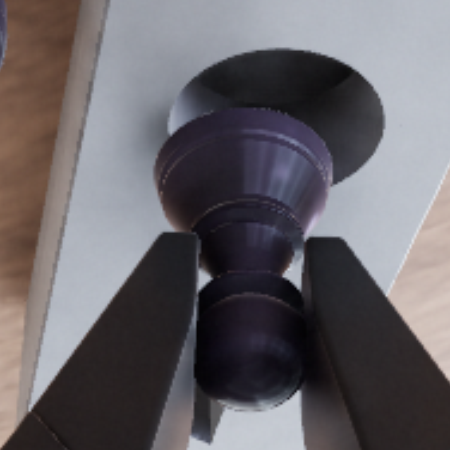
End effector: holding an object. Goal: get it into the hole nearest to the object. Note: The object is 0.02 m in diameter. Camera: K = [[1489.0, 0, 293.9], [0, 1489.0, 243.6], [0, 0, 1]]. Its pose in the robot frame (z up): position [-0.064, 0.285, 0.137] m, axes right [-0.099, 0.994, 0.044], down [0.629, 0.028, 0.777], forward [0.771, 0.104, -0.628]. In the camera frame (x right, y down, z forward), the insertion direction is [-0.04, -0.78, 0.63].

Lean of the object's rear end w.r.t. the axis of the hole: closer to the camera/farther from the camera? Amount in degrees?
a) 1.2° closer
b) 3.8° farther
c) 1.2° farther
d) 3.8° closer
d
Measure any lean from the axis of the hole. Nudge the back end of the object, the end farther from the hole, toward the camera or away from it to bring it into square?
Away from it
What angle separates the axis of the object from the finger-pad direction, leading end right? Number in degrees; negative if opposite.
-2.0
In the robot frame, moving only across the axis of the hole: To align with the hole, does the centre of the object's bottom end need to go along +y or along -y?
+y
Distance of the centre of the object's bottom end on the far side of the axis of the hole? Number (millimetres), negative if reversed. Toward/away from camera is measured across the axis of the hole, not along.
3
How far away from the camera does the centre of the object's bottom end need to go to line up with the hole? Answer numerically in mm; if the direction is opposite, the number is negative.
-3
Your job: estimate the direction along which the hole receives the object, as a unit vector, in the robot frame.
[0.00, 0.00, -1.00]
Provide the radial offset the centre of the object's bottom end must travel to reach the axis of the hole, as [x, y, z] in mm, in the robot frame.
[-3.7, 3.6, 0.0]
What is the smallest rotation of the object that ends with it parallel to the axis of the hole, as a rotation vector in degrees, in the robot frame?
[0, 4, 0]
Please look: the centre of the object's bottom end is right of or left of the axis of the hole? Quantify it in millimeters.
left, 4 mm
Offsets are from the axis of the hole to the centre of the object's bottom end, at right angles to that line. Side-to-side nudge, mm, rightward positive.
4 mm
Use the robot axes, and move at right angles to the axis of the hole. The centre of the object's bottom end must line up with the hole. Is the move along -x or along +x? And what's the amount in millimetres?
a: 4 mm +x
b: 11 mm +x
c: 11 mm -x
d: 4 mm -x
d
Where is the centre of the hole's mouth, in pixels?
(277, 127)
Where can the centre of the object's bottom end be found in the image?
(243, 173)
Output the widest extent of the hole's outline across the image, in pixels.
216 px
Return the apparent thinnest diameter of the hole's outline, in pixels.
149 px
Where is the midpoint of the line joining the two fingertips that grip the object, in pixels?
(262, 254)
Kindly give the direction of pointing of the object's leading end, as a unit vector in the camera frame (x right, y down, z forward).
[-0.05, -0.73, 0.68]
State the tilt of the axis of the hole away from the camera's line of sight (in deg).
46.6°
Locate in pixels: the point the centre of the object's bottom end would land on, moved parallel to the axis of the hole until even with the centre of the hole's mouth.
(242, 148)
